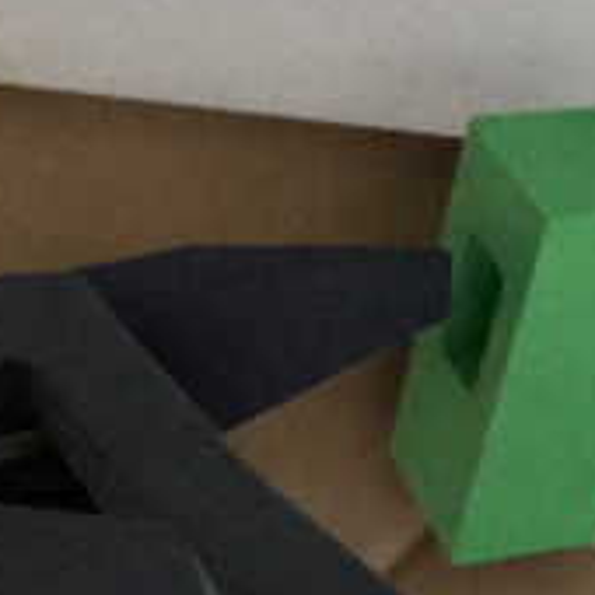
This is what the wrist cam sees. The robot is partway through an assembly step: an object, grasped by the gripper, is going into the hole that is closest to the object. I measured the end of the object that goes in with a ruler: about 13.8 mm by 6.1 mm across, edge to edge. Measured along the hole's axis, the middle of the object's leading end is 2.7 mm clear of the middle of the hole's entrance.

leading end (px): [449, 281]
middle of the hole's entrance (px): [470, 313]
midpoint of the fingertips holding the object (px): [10, 370]
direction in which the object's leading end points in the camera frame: [0.95, -0.21, 0.25]
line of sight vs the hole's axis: 63°
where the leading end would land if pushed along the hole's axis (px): [473, 278]
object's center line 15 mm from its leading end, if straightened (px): [314, 295]
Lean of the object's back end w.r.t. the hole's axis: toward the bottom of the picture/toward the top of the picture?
down
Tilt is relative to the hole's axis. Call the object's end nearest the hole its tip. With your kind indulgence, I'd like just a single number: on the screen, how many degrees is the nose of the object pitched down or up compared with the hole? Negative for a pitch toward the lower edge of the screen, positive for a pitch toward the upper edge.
+7°
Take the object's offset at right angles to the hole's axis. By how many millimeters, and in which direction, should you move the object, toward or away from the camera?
1.6 mm away from the camera
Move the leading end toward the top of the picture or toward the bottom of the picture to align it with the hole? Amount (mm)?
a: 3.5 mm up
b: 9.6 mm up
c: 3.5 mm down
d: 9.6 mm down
c
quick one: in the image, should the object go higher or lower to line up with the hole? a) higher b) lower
b
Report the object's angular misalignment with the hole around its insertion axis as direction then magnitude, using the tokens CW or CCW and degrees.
CCW 6
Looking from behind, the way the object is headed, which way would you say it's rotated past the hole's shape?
Counterclockwise.
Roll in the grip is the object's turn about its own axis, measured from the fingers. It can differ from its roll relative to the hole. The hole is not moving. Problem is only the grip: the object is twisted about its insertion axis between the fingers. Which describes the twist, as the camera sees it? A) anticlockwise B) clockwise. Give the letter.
A
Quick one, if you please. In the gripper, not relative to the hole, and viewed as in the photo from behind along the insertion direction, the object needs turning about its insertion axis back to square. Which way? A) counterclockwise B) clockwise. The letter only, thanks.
B
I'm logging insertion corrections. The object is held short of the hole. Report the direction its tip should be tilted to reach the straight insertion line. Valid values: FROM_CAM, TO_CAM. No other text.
FROM_CAM
